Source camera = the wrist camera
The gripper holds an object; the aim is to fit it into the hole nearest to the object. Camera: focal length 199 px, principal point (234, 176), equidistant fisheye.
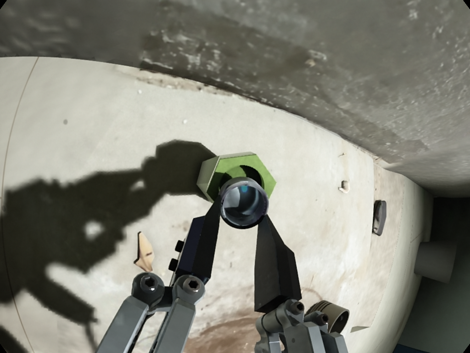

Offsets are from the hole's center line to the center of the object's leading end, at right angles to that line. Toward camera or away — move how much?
5.4 mm toward the camera.
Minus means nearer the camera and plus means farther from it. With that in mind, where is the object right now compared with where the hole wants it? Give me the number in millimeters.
+5.4 mm
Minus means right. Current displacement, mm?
3.3 mm
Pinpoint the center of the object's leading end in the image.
(240, 198)
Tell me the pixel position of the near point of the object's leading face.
(232, 177)
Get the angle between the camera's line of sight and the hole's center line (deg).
15
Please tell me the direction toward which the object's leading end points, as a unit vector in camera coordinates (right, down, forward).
[-0.10, -0.18, 0.98]
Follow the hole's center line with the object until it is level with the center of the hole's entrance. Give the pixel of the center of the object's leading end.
(239, 196)
